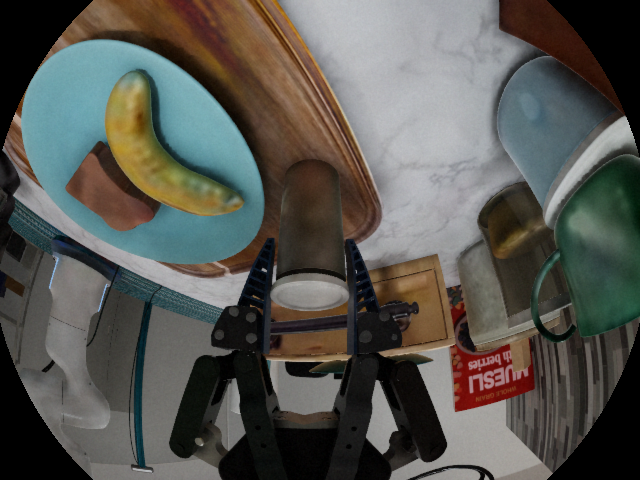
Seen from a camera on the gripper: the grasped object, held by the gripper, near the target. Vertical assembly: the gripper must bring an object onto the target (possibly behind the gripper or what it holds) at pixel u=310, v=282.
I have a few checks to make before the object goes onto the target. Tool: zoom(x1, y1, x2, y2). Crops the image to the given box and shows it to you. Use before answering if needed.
zoom(250, 210, 380, 340)
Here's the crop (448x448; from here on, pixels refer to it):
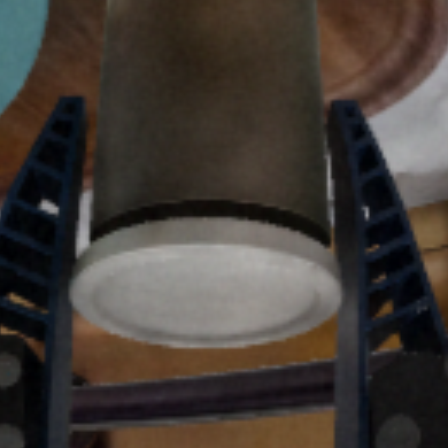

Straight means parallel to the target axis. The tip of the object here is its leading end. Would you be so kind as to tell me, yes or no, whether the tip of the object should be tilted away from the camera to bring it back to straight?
No

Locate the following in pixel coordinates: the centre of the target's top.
(209, 249)

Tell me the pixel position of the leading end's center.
(206, 277)

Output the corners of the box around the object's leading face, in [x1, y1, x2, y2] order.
[73, 215, 340, 323]

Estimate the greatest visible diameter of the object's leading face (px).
267

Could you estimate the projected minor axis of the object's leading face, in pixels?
108

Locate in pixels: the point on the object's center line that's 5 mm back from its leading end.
(206, 306)

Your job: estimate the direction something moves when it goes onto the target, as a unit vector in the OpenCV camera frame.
[-0.01, -0.86, 0.51]

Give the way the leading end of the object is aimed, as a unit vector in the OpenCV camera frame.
[-0.01, -0.81, 0.59]

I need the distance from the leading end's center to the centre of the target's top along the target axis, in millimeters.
4.6

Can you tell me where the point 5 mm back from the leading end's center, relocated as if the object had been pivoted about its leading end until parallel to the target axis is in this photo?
(206, 307)

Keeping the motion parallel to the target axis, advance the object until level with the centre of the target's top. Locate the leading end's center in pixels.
(206, 250)
